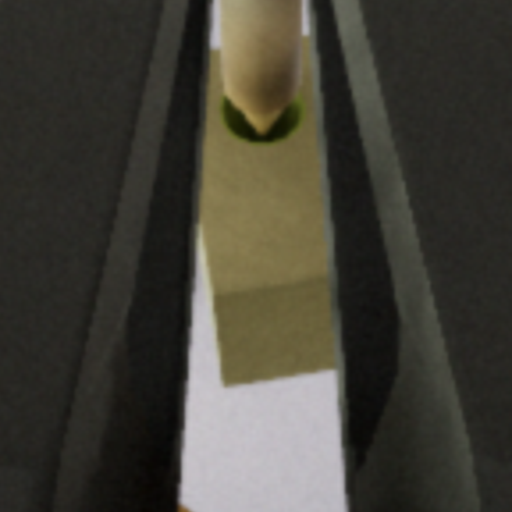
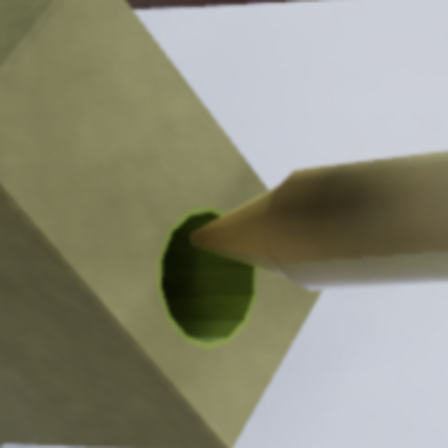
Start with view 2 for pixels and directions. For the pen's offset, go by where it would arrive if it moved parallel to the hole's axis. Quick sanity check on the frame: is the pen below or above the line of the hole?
Above
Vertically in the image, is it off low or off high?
High
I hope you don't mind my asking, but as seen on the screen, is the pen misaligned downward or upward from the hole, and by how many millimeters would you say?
Upward, 3 mm
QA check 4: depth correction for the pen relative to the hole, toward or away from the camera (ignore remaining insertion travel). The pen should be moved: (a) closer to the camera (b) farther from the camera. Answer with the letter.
b
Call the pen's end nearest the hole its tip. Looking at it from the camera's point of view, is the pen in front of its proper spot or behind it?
front
